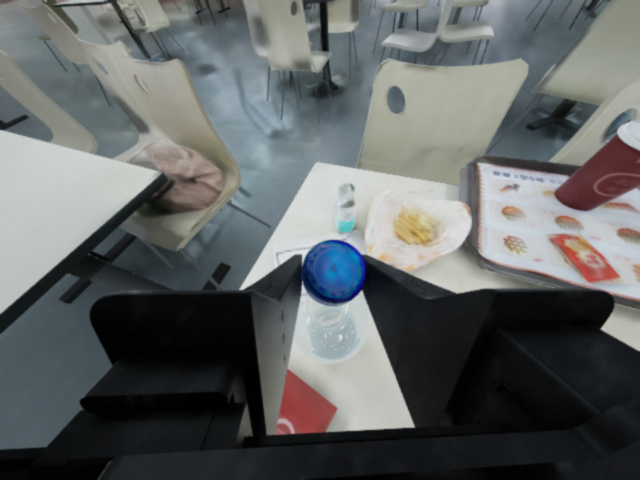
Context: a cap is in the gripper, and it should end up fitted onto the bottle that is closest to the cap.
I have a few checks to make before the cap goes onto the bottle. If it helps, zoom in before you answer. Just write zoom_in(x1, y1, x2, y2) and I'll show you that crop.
zoom_in(260, 220, 400, 360)
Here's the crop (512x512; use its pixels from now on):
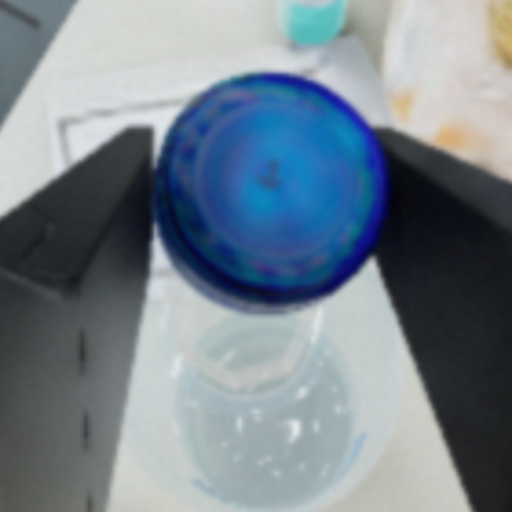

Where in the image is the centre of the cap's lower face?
(260, 203)

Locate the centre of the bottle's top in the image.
(240, 297)

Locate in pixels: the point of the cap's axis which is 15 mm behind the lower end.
(274, 178)

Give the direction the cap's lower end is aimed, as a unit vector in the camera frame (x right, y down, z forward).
[-0.07, 0.38, 0.92]

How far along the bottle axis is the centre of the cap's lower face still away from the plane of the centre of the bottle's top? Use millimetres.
Can't tell exactly when looking along the axis: about 20 to 34 mm. A side view would help.

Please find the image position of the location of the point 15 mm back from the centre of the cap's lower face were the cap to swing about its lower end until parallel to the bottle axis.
(256, 162)

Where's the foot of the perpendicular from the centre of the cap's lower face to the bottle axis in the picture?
(229, 254)

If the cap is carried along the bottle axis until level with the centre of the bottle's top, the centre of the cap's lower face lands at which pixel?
(265, 254)

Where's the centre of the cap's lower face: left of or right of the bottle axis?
right

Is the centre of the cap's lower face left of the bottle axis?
no

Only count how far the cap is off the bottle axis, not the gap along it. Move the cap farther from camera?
No

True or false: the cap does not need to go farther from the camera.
True

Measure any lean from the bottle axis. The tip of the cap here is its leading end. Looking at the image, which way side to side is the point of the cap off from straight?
Left

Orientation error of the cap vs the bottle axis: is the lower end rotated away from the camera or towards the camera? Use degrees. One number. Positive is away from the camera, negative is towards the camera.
10

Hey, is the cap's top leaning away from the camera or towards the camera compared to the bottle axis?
towards

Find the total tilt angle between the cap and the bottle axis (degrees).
12°
